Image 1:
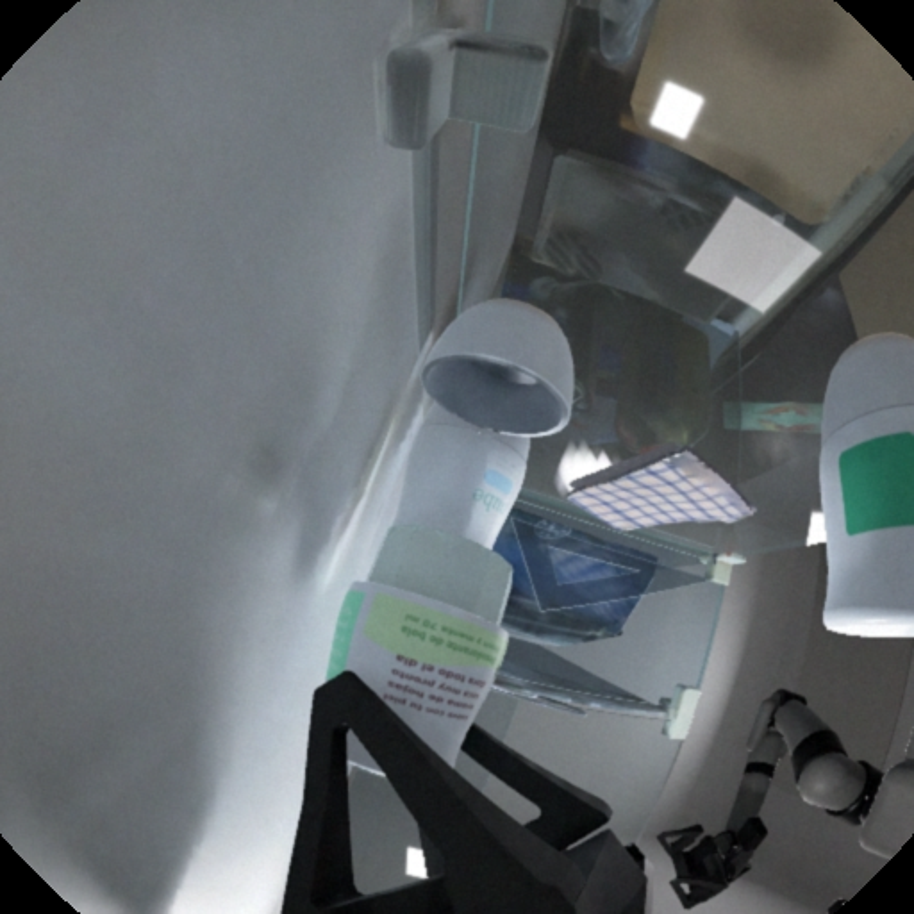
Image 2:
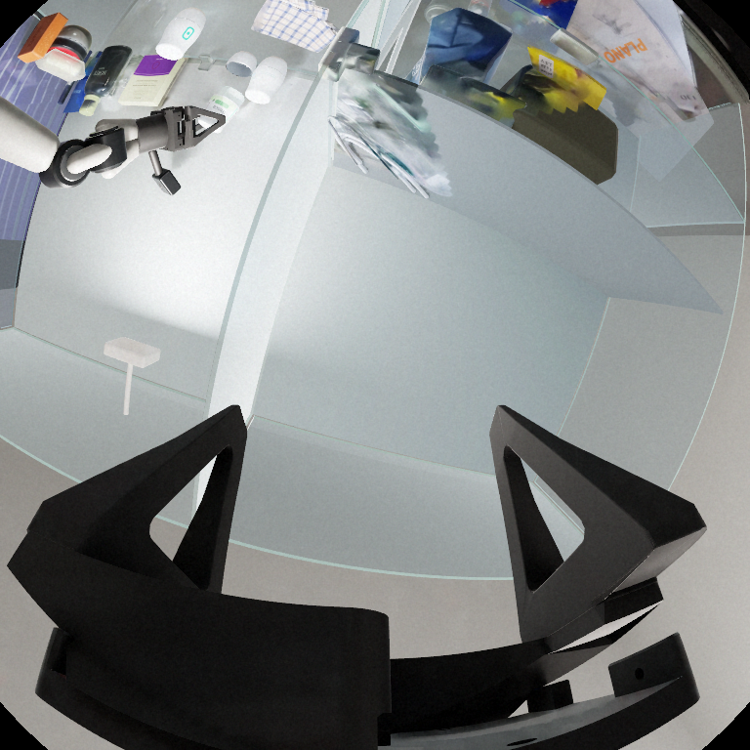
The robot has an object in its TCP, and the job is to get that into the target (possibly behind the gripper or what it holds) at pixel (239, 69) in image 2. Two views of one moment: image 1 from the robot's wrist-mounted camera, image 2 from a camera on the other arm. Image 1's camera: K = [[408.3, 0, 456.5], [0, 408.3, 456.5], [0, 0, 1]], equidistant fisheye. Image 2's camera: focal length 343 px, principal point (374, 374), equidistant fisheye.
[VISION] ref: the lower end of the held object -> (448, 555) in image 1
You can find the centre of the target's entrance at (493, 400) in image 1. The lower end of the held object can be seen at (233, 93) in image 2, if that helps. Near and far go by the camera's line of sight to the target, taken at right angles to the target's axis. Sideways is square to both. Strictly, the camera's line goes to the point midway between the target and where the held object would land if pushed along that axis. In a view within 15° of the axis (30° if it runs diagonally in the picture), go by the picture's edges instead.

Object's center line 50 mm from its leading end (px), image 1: (400, 694)
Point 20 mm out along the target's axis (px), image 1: (475, 453)
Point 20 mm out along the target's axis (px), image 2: (234, 78)
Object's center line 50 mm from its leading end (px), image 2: (216, 116)
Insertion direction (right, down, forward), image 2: [0.32, -0.92, -0.20]
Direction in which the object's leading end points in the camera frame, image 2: [0.51, -0.84, -0.16]
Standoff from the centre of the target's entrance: 52.6 mm
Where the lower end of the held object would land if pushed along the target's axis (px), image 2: (246, 69)
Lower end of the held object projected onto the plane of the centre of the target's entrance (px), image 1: (493, 420)
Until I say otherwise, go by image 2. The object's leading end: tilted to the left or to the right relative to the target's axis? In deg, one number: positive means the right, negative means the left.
11
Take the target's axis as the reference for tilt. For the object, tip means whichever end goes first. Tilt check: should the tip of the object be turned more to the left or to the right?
left
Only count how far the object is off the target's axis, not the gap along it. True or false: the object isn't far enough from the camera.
True
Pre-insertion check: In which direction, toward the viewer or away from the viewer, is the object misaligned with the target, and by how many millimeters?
Toward the viewer, 9.3 mm
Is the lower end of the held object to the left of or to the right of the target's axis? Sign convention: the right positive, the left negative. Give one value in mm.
12.9
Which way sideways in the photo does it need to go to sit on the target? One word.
left
